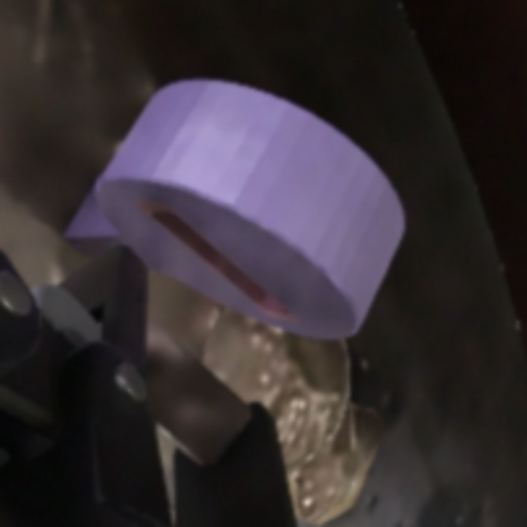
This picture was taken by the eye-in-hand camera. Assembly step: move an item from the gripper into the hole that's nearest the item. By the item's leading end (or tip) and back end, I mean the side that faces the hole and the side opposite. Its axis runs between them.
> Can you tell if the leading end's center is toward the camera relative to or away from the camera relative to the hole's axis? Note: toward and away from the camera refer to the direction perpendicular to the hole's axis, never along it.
Toward
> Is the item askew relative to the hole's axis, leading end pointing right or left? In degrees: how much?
Right, 11 degrees
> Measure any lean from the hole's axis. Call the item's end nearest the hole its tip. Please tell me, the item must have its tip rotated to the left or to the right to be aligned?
To the left.
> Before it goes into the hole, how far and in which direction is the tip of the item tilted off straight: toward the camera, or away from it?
4° away from the camera
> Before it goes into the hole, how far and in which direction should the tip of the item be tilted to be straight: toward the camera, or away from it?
4° toward the camera
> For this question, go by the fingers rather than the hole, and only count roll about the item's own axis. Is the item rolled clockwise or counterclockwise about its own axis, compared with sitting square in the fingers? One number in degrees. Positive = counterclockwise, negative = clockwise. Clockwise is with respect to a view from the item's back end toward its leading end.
+25
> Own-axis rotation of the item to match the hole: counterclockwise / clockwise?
Clockwise
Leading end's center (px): (177, 347)
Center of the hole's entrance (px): (222, 265)
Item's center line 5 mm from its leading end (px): (161, 366)
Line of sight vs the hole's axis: 73 degrees
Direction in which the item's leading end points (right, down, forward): [0.64, -0.75, 0.14]
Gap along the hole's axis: 21.3 mm
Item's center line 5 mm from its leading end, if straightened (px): (165, 369)
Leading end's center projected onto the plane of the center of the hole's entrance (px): (229, 254)
